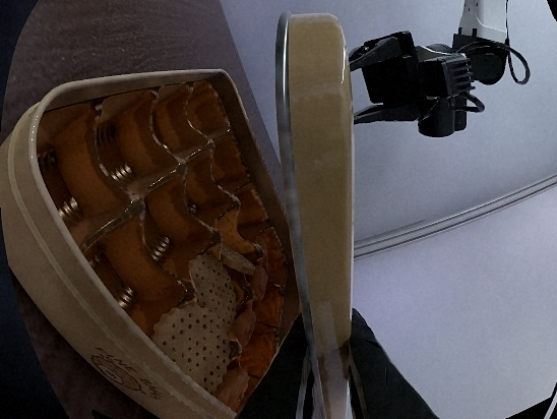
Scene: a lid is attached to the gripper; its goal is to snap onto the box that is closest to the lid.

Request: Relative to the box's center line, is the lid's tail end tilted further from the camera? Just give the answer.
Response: yes
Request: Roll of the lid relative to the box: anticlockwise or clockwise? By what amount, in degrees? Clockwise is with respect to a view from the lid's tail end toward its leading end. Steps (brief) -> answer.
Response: Across its leading end, its midline runs from [297, 33] to [319, 314]
Matched to the box, that would run from [298, 34] to [319, 320]
So it's rolled about 4° anticlockwise
=> anticlockwise, 4 deg
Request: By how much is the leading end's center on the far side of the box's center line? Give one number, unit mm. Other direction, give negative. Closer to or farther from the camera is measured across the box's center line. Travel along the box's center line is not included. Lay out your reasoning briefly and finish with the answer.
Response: Leading end at [309, 211], box at [243, 230]
Gap along the axis ≈ 36.6 mm
Pushed straight on, it lands at [251, 227]
Its miss has a component of 7.9 px further from the camera
Scale that way ≈ 0.67 px/mm
Offset = 7.9 / 0.67 = 11.8 mm
=> 11.8
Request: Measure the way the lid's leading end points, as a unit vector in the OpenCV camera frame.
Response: [-1.00, 0.06, -0.03]
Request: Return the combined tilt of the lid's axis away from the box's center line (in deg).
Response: 15 deg
